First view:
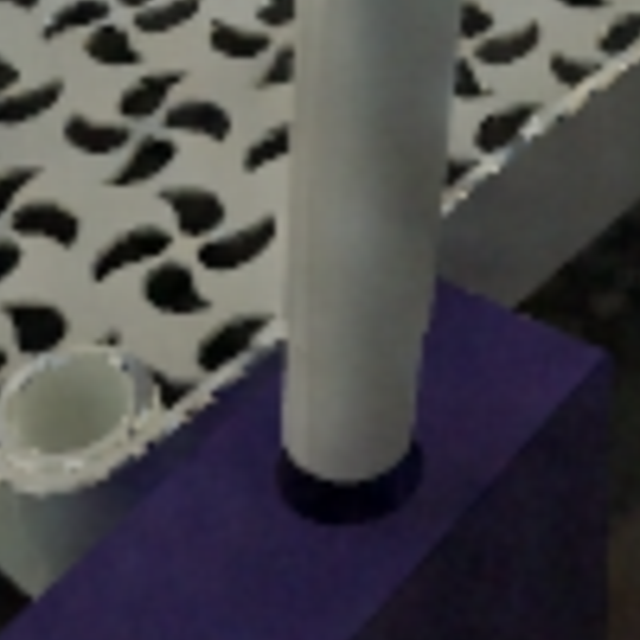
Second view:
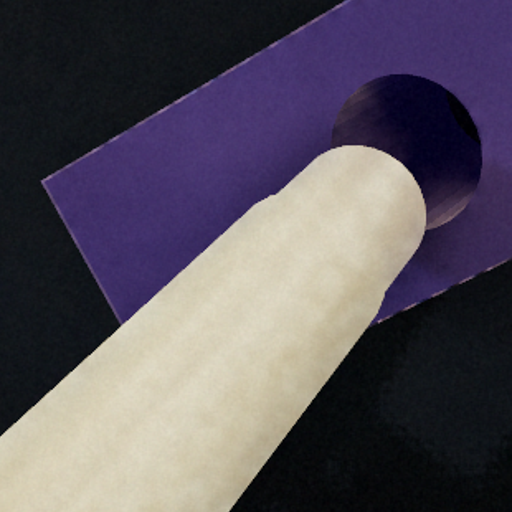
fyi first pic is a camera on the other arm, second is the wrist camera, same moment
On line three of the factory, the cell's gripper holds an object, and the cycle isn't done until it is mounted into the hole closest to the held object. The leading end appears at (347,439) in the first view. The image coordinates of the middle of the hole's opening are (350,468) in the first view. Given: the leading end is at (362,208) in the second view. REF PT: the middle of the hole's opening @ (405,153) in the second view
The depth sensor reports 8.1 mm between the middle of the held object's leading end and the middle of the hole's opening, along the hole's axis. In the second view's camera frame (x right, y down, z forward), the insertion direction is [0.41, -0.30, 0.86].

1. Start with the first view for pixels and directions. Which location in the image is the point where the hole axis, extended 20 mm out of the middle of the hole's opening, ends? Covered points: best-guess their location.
(339,324)

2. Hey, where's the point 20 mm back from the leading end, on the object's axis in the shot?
(358,290)

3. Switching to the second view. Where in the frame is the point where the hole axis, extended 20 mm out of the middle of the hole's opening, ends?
(325,203)

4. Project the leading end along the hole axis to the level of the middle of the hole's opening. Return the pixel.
(392,188)

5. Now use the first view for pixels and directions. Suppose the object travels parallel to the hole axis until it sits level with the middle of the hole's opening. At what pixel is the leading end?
(351,495)

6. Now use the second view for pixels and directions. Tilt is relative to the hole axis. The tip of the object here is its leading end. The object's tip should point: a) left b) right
b

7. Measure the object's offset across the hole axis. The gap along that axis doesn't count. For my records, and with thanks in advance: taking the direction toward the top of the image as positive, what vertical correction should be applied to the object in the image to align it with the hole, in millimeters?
+3.6 mm

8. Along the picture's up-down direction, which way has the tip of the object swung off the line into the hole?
Upward

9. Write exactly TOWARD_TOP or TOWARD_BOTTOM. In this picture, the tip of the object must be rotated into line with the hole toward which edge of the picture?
TOWARD_BOTTOM

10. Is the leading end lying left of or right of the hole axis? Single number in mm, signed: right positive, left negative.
-1.2

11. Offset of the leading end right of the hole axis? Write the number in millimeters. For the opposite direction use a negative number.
-1.2

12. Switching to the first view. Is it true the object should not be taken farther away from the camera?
No

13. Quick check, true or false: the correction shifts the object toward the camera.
False
